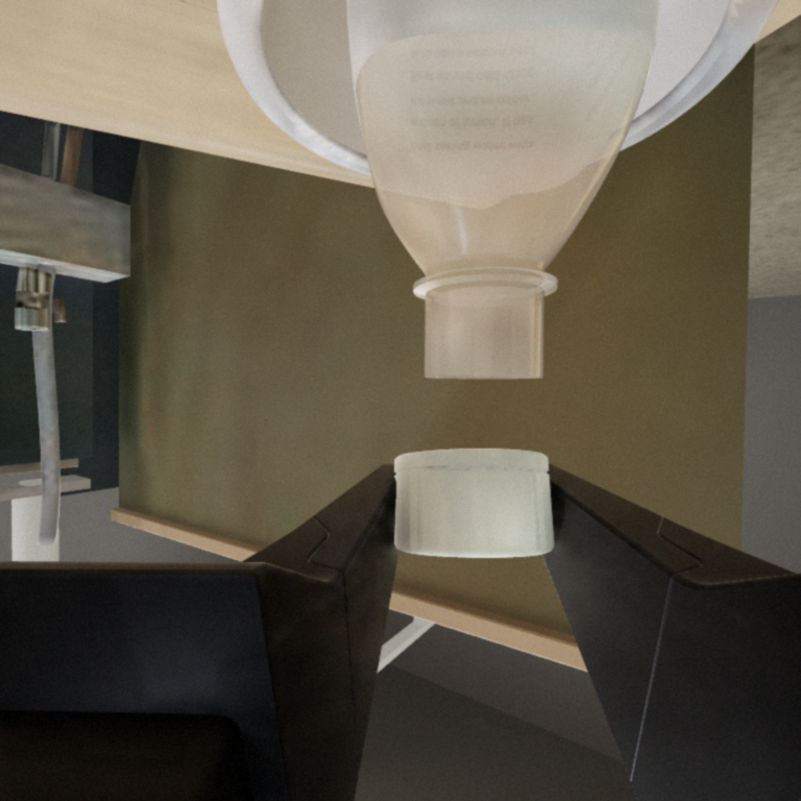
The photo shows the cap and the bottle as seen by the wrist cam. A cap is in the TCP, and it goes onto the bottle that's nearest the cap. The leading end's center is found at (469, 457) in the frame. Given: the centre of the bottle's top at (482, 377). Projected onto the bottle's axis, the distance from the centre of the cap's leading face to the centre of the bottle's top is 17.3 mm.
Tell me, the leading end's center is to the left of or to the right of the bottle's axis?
Left
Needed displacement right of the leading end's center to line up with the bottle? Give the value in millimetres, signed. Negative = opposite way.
2.6
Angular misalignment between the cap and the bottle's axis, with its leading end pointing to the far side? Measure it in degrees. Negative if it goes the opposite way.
14
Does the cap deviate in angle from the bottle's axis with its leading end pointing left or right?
Left
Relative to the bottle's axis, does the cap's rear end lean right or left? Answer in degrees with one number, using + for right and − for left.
3
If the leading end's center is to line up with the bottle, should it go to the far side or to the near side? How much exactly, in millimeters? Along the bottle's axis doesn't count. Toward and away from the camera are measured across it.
Can't tell exactly from this view: probably between 23.0 mm to the near side and 3.0 mm to the far side. A closer look or another angle would help.
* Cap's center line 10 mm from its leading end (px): (470, 505)
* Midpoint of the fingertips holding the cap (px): (457, 484)
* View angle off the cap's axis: 84 degrees
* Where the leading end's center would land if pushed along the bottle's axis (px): (470, 377)
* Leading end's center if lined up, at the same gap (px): (481, 458)
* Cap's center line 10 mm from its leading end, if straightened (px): (468, 503)
